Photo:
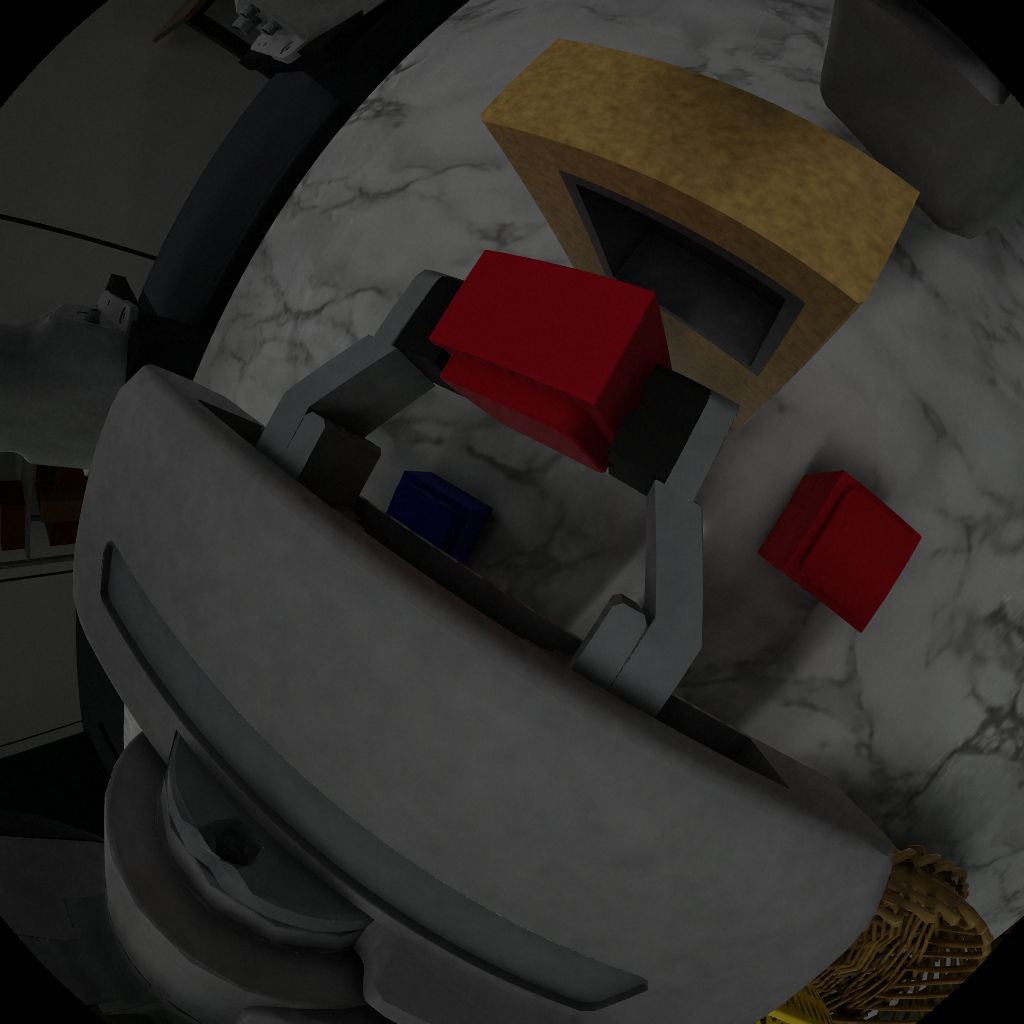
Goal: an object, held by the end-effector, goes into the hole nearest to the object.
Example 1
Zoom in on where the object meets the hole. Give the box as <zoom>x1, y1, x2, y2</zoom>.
<zoom>400, 10, 850, 460</zoom>
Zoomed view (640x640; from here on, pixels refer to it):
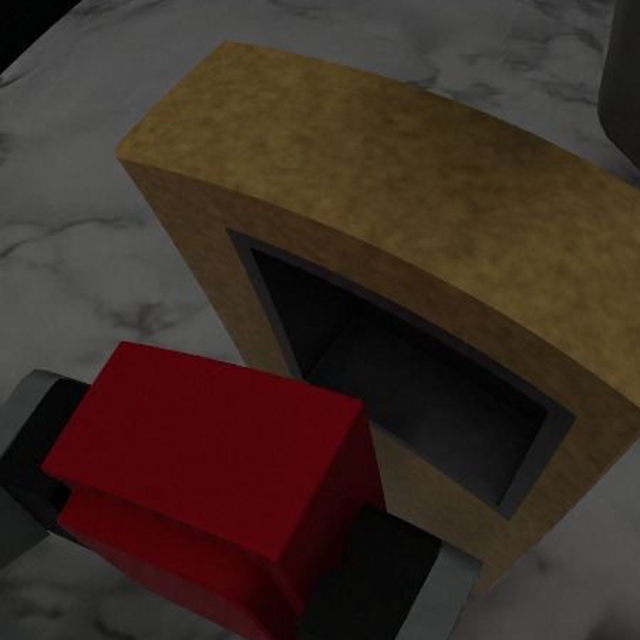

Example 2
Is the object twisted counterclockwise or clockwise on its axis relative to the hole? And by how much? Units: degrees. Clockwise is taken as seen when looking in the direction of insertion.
Counterclockwise, 9°

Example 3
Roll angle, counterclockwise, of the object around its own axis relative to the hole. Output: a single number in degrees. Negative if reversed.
+9

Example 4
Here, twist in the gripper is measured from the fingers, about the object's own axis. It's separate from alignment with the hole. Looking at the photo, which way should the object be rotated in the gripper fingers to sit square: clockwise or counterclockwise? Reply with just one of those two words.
clockwise

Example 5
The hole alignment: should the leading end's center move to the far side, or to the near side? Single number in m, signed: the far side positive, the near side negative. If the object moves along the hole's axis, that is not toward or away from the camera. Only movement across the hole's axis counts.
-0.0081

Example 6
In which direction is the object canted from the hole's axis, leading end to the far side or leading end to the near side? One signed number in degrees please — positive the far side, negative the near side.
+12

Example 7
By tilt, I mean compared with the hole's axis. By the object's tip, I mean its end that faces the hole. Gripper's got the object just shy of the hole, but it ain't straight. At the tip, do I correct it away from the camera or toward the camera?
Toward

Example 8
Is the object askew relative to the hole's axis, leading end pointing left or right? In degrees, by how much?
Left, 7°

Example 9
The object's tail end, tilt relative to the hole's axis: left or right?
Right

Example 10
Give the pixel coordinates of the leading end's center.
(268, 435)

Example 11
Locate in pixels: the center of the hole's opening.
(397, 387)

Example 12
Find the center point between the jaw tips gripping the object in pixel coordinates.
(254, 458)

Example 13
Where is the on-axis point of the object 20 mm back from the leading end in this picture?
(194, 567)

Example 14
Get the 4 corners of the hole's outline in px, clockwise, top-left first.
(248, 246), (549, 411), (498, 507), (303, 379)

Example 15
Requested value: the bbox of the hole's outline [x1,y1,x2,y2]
[248, 246, 549, 507]

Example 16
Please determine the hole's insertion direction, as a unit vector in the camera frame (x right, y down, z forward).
[0.57, -0.78, -0.26]

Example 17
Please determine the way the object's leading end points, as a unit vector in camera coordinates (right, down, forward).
[0.48, -0.87, -0.07]

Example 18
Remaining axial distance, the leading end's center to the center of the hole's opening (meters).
0.0131 m

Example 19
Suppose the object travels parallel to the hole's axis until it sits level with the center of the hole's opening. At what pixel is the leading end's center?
(325, 360)
